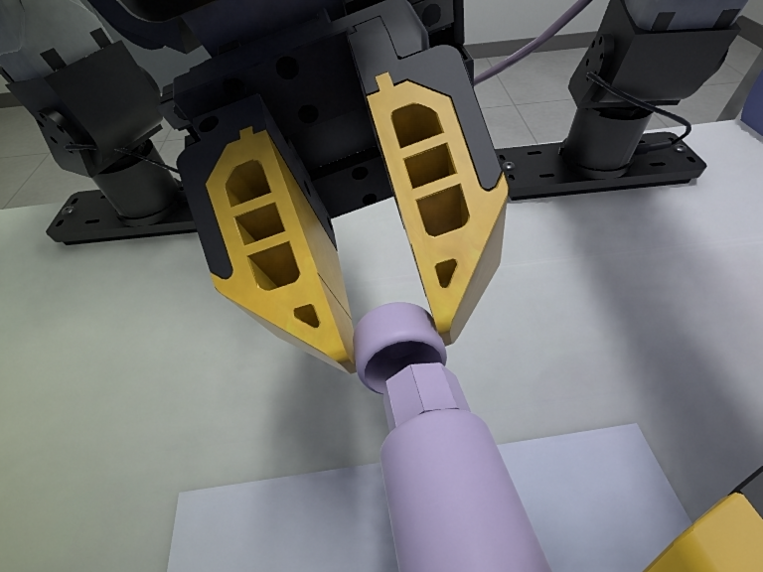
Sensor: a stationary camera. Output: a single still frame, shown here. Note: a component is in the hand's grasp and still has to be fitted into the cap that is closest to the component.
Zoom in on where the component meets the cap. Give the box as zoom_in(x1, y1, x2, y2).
zoom_in(240, 190, 600, 550)
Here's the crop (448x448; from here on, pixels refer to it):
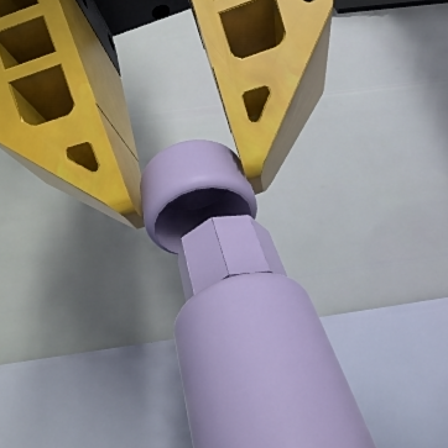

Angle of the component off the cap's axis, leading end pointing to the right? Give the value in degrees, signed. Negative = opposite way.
-1

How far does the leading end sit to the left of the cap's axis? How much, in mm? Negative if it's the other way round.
-2.3

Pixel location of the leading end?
[223, 246]

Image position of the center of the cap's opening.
[203, 223]

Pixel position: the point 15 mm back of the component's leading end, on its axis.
[247, 325]

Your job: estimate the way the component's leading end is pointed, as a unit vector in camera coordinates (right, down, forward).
[-0.17, -0.58, 0.79]

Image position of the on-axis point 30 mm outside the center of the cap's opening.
[246, 391]

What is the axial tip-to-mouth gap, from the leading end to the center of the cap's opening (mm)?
5.9

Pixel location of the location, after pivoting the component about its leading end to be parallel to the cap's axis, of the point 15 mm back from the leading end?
[245, 326]

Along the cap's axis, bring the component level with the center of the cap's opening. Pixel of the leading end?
[215, 221]

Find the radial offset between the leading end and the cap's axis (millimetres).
2.4
